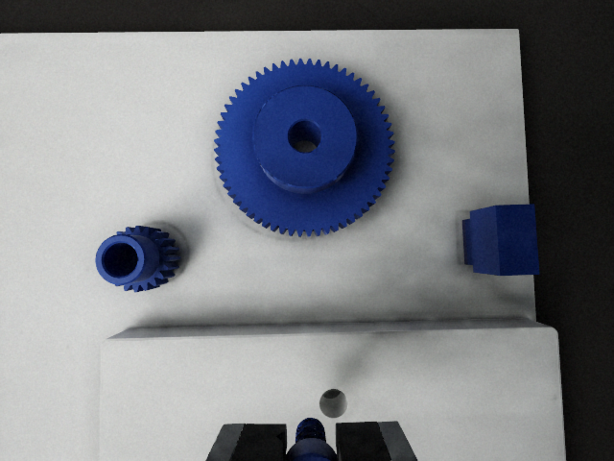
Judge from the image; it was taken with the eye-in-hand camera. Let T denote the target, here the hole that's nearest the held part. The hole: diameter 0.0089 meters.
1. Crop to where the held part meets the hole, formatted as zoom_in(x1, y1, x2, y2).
zoom_in(250, 341, 370, 461)
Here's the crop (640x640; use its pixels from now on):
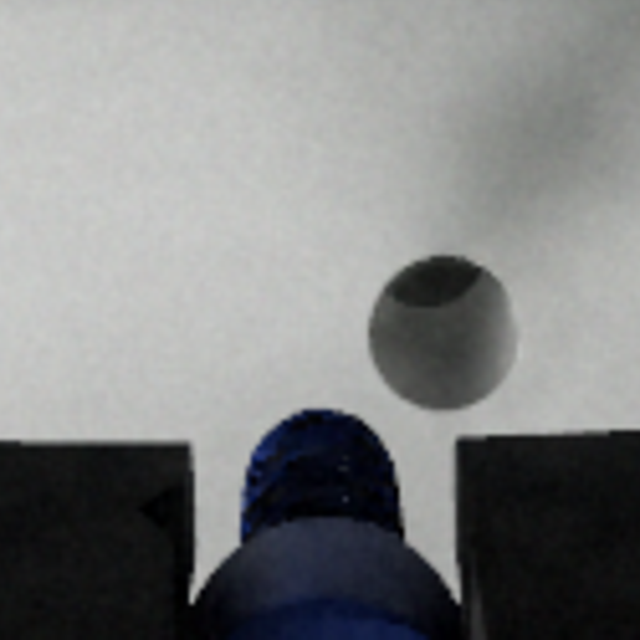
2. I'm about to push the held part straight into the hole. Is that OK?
No. Tilt the held part's rear end 7.4 deg away from the camera, pivoting on its leading end. Shift the held part 8.2 mm right and 1.3 mm towards the camera. Then push it straight in.
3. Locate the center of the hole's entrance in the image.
(444, 333)
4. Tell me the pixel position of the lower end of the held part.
(320, 487)
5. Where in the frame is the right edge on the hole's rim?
(518, 323)
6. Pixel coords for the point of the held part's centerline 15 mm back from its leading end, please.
(323, 618)
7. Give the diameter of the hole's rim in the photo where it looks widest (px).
153 px
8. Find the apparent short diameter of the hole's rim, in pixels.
147 px
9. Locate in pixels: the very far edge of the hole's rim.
(455, 409)
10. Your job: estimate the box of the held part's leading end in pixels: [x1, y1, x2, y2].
[243, 404, 397, 572]
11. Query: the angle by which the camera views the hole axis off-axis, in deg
24.1 deg
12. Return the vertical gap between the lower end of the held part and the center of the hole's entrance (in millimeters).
12.7 mm
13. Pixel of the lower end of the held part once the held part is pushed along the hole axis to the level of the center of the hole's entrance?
(314, 375)
